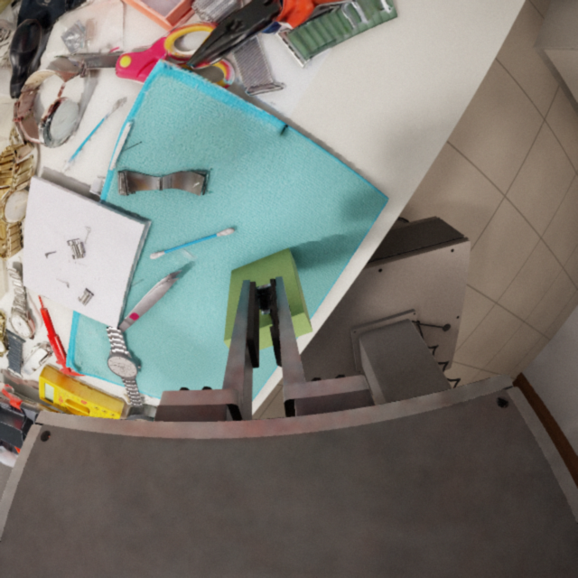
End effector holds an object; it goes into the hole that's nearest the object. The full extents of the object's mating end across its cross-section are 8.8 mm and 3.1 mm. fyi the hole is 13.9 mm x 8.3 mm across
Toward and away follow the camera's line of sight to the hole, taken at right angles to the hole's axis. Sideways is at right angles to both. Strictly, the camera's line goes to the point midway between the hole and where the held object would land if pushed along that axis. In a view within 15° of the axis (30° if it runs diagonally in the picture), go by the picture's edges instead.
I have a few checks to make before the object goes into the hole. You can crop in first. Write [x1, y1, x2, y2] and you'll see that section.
[220, 260, 320, 360]
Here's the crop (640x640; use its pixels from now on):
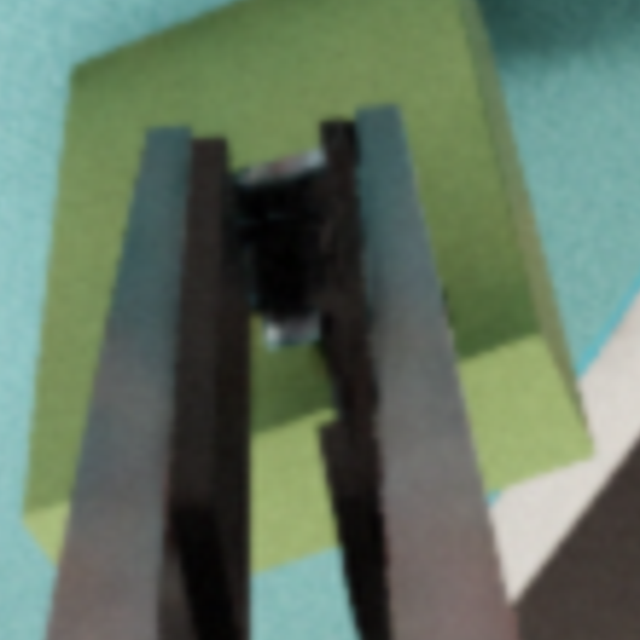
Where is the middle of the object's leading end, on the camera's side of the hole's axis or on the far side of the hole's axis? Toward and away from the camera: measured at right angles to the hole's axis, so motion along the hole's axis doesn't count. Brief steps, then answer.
Leading end at (308, 335), hole at (379, 336)
Gap along the axis ≈ 5.4 mm
Pushed straight in, it lands at (332, 377)
Its miss has a component of 13.3 px towards the camera
Scale that way ≈ 6.43 px/mm
Offset = 13.3 / 6.43 = 2.1 mm
Answer: camera's side
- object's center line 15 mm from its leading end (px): (268, 202)
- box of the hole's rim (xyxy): [308, 285, 450, 378]
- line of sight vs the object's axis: 53°
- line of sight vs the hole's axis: 54°
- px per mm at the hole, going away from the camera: 6.4
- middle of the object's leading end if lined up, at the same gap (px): (357, 294)
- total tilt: 10°
